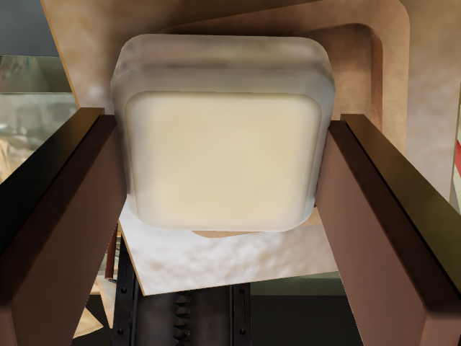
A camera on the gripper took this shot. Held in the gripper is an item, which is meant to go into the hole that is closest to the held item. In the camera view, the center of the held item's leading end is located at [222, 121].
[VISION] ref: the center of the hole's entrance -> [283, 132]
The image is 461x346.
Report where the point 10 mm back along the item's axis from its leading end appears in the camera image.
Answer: [222, 157]
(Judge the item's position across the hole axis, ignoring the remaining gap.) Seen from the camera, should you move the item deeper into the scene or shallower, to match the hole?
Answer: Deeper
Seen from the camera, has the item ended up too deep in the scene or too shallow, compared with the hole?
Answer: Too shallow
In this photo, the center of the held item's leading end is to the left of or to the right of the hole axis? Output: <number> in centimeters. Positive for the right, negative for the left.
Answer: -1.08
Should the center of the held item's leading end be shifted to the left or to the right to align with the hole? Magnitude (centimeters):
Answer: right, 1.08 cm
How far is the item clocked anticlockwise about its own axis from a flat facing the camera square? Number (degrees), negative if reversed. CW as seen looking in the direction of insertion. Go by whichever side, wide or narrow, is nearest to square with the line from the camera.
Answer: 0
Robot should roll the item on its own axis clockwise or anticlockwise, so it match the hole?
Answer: anticlockwise
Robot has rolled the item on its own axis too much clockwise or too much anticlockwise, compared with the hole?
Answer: clockwise
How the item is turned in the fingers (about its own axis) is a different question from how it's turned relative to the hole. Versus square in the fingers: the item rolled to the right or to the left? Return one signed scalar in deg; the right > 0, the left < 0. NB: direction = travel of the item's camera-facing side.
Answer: 0
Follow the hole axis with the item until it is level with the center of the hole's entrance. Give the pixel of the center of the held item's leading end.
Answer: [222, 112]
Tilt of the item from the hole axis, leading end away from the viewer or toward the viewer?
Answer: toward
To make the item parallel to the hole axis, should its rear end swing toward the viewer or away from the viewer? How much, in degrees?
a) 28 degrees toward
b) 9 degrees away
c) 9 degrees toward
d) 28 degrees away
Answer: c
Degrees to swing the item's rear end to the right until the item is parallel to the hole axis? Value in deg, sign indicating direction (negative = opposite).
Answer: 2
